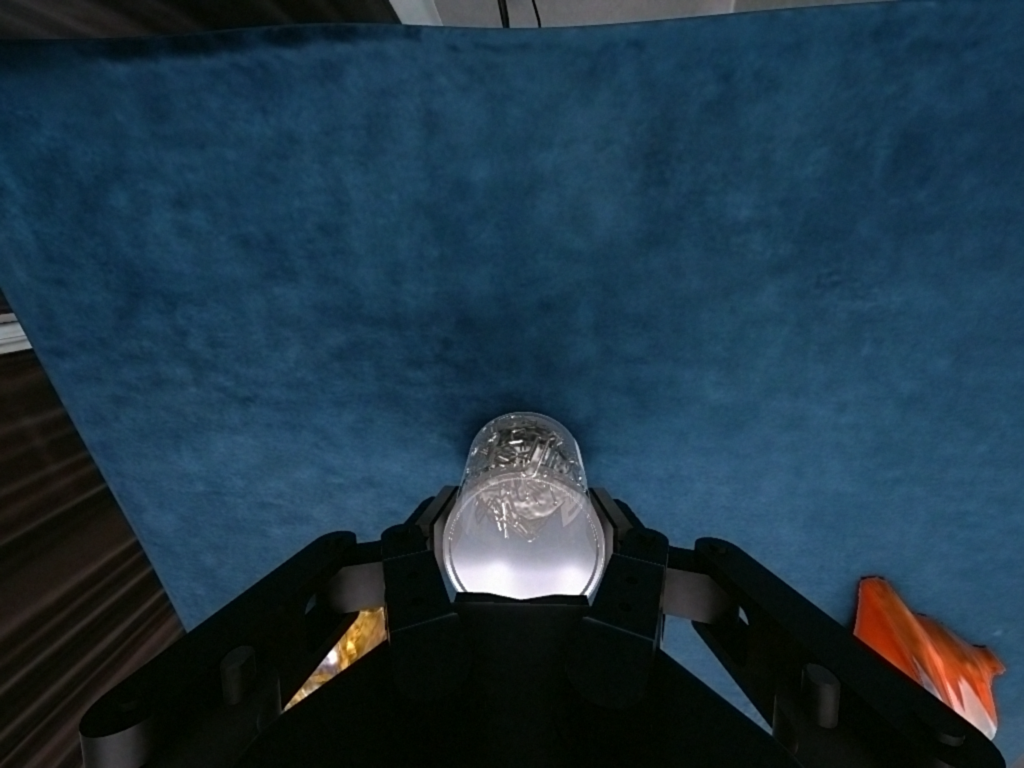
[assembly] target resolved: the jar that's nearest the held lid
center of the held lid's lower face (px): [523, 537]
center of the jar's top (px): [523, 508]
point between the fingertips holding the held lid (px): [523, 510]
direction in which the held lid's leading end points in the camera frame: [0.05, -0.08, 1.00]
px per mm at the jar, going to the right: 2.5
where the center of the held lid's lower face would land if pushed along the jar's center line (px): [523, 514]
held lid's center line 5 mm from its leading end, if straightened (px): [523, 548]
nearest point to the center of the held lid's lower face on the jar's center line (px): [522, 531]
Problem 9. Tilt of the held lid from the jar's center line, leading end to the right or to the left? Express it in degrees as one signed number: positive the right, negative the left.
0
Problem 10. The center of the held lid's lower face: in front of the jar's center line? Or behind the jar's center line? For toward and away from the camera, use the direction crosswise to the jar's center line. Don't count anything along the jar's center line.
behind
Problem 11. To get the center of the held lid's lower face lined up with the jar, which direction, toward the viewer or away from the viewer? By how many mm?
toward, 3 mm
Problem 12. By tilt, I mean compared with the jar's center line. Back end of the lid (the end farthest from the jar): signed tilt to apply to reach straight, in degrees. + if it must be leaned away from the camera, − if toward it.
18°
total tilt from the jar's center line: 18°
